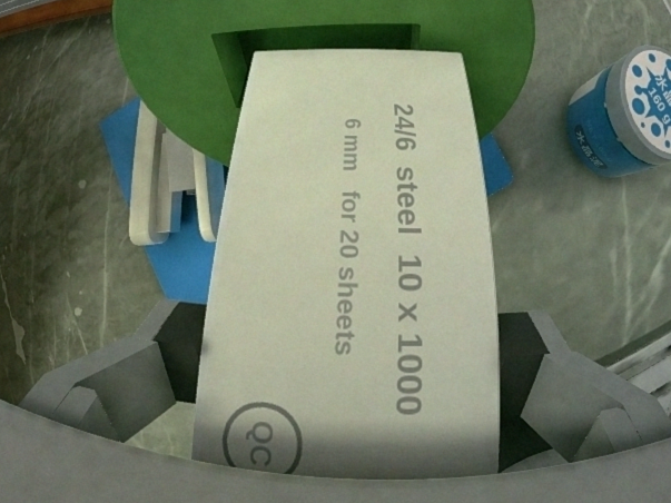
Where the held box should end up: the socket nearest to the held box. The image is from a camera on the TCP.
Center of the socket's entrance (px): [317, 68]
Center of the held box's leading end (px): [358, 84]
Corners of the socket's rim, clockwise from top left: [210, 34], [420, 23], [414, 104], [236, 108]
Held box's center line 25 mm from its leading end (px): [357, 153]
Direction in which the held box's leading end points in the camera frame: [0.06, -0.90, 0.44]
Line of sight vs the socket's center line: 40°
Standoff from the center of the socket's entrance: 2.3 mm
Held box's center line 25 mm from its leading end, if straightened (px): [356, 147]

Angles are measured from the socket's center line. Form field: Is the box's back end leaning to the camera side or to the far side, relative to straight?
The back end leans 6° to the far side.

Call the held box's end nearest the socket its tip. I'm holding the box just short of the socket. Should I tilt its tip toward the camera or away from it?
Away from the camera.

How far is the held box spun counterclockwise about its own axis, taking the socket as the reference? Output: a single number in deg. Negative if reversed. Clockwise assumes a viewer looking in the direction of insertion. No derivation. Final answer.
-2

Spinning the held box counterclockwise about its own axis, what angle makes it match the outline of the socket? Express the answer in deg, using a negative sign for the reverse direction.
+2

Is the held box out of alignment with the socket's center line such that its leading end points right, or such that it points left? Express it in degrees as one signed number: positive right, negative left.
-1

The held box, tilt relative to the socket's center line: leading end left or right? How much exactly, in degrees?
1° left

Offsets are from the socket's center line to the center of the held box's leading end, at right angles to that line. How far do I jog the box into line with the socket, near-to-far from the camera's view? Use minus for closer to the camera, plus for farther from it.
-3.3 mm

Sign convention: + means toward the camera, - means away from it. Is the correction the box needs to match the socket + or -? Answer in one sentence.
The correction is +.

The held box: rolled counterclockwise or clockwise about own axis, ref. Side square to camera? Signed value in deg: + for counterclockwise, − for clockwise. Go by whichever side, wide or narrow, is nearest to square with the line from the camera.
+1

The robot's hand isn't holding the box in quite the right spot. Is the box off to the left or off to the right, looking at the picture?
It's off to the right.

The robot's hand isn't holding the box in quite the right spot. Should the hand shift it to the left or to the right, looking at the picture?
It should shift it to the left.
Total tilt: 6°
